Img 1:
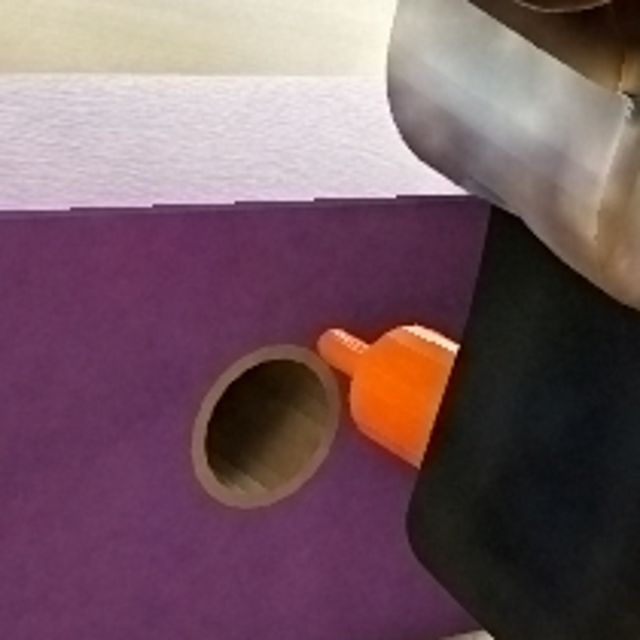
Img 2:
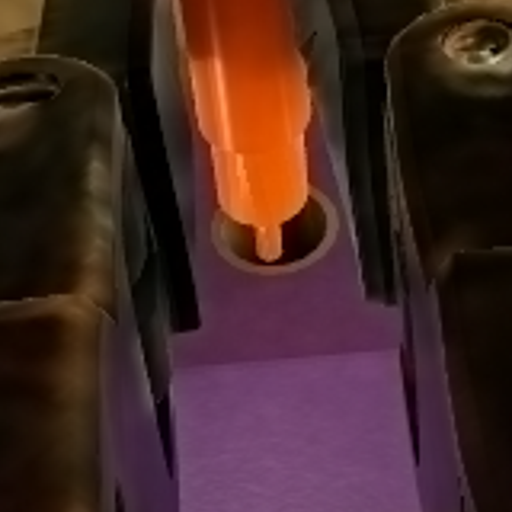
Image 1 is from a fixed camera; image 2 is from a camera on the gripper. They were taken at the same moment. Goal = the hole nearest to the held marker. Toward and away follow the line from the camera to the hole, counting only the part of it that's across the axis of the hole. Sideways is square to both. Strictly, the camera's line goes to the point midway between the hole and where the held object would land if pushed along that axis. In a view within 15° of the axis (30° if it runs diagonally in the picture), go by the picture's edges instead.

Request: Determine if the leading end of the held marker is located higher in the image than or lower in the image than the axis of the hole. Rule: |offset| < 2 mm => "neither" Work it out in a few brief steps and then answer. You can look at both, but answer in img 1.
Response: Leading end at [325, 340], hole at [267, 427]
Gap along the axis ≈ 5.1 mm
Pushed straight in, it lands at [286, 318]
Its miss has a component of 102.6 px up in the image
Scale that way ≈ 13.24 px/mm
Offset = 102.6 / 13.24 = 7.7 mm
So: Higher
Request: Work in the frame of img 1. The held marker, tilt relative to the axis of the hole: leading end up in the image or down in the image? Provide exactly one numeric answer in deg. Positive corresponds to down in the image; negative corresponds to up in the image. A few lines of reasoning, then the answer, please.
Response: Leading end at [325, 340]
10 mm back along its center line: [406, 386]
If it were straight, that would be at [407, 388]
The difference has a component of 1.8 px up in the image
At about 14.34 px/mm, that's 1.8 / 14.34 = 0.1 mm
Its rear end leans asin(0.1 / 10) = 1° that way, so its leading end points down in the image
So: +1
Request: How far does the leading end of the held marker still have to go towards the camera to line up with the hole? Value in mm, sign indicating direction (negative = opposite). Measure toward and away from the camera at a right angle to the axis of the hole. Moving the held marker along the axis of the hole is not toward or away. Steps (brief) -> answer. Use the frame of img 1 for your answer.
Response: Img 1: leading end at [325, 340], hole at [267, 427]
Img 2: leading end at [270, 257], hole at [274, 225]
Let g be the gap along the axis, d the offset away from img 1's camera, and s the offset downward in img 1
s ≈ -7.7 mm
In img 1 it looks 0.0 mm out along the axis: 0.66 g + 0.75 d + 0.03 s = 0.0
In img 2 it looks -0.8 mm across the axis (right is positive): -0.83 d + 0.55 s = -0.8
Solving: g = 5.1 mm, d = -4.1 mm
So: -4.1
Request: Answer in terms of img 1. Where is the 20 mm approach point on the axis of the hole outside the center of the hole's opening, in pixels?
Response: [426, 532]
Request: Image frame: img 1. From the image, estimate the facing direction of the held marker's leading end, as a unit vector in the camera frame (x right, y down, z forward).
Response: [-0.60, -0.33, 0.73]
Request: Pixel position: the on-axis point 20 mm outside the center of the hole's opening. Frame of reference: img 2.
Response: [254, 87]
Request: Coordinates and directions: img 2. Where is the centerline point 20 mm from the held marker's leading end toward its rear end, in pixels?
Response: [250, 114]
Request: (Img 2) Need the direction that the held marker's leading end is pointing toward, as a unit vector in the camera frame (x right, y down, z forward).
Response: [0.15, 0.76, 0.63]
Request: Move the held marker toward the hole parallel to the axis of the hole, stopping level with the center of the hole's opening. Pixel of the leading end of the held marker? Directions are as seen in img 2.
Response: [275, 290]
